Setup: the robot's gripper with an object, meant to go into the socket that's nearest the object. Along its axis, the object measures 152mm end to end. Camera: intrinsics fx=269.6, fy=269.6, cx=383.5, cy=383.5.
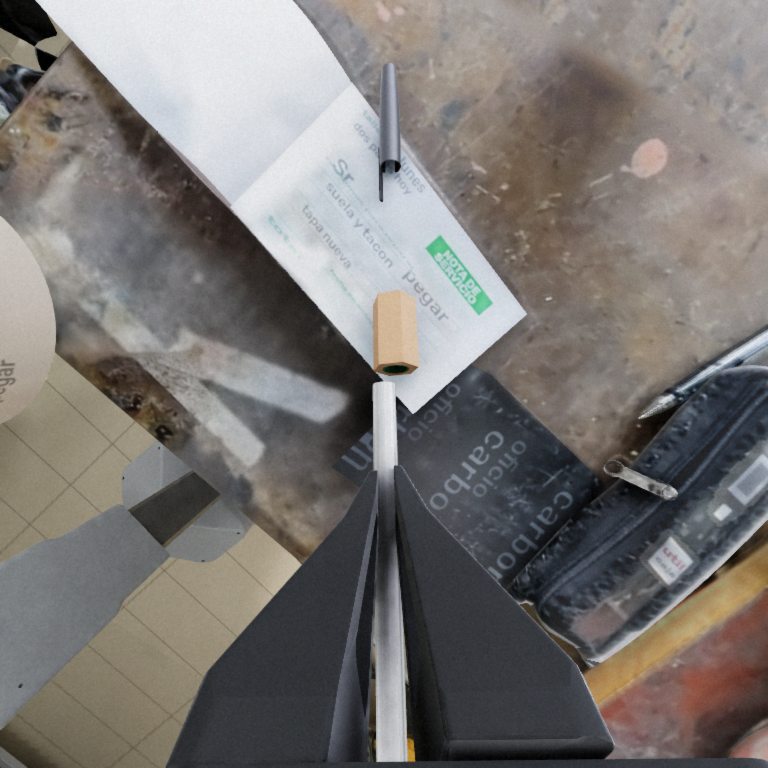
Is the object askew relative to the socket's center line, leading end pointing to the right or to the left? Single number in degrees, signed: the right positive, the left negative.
0

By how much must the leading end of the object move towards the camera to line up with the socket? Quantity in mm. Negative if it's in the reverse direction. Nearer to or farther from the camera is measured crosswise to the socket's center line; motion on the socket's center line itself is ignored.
-2

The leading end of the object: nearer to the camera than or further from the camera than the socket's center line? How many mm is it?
Nearer, 2 mm
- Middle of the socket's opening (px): (395, 369)
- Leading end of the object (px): (383, 384)
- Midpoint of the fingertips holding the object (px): (385, 479)
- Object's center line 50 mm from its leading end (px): (386, 504)
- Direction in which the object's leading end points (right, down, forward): [-0.02, -0.96, 0.27]
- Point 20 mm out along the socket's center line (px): (397, 411)
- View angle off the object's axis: 75°
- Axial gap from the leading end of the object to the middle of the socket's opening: 8 mm
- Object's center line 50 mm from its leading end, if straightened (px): (386, 504)
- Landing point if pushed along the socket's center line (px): (383, 368)
